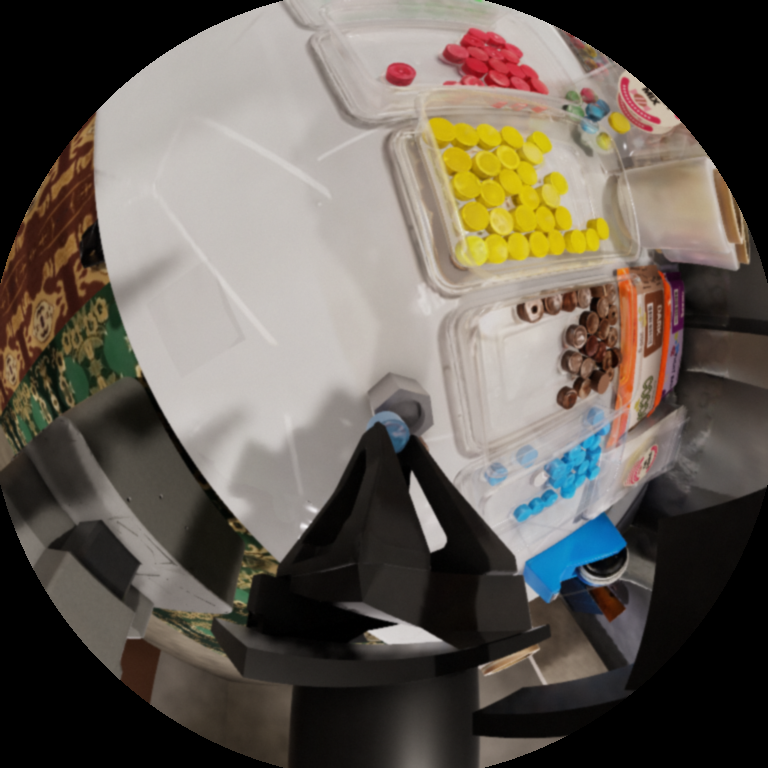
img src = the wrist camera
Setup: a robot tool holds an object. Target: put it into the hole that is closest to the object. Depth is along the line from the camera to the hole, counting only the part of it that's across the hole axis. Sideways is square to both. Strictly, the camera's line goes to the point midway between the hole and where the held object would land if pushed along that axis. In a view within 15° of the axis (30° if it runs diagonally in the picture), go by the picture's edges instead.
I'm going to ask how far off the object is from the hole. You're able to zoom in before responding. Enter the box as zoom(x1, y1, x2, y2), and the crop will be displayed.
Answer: zoom(310, 340, 450, 480)
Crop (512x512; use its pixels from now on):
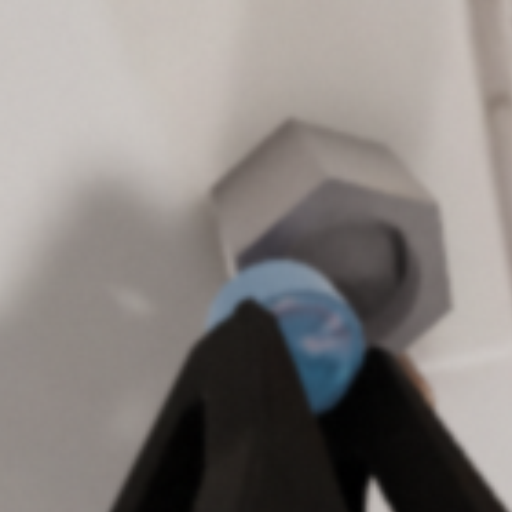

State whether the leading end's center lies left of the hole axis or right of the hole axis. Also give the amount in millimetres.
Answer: Left, 12.1 mm

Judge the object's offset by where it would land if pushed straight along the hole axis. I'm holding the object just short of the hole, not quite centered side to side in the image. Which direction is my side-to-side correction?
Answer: Rightward.

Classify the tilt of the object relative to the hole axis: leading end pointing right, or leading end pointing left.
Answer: Left

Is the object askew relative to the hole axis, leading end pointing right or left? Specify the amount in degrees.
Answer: Left, 5 degrees

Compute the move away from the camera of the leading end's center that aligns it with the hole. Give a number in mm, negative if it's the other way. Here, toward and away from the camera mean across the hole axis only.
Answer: 5.7

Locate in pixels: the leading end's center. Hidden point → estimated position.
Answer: (272, 321)

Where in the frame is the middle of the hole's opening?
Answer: (347, 286)

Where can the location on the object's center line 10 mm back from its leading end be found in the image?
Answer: (291, 354)

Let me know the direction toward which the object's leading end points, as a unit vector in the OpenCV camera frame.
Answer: [-0.25, -0.28, 0.93]

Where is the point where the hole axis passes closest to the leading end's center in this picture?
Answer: (365, 316)

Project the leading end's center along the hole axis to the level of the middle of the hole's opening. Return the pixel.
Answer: (260, 290)

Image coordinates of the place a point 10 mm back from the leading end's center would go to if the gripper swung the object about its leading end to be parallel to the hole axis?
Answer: (285, 357)

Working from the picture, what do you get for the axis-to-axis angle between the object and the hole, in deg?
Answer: 5 degrees
